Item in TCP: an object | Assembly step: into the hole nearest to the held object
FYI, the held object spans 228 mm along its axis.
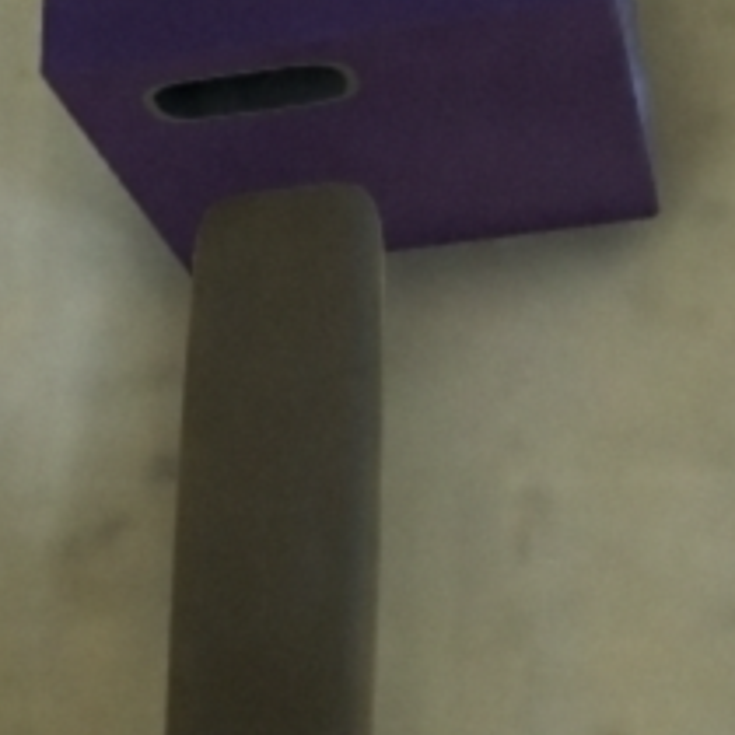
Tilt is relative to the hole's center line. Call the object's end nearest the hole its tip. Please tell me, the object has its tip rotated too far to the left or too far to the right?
Too far to the right.

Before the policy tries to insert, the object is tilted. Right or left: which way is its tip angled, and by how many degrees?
Right, 3 degrees

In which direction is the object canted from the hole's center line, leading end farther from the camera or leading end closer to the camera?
farther

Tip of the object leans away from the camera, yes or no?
Yes

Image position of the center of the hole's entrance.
[250, 92]

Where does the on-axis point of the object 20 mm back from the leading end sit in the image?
[282, 416]

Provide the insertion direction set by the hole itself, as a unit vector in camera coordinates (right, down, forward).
[-0.06, -0.89, 0.45]

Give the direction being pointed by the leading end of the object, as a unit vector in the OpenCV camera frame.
[-0.02, -0.78, 0.62]

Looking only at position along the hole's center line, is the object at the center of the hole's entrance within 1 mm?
no

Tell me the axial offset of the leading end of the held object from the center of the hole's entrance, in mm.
10

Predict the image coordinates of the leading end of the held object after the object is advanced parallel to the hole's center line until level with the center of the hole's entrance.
[287, 85]

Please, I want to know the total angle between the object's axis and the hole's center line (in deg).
11
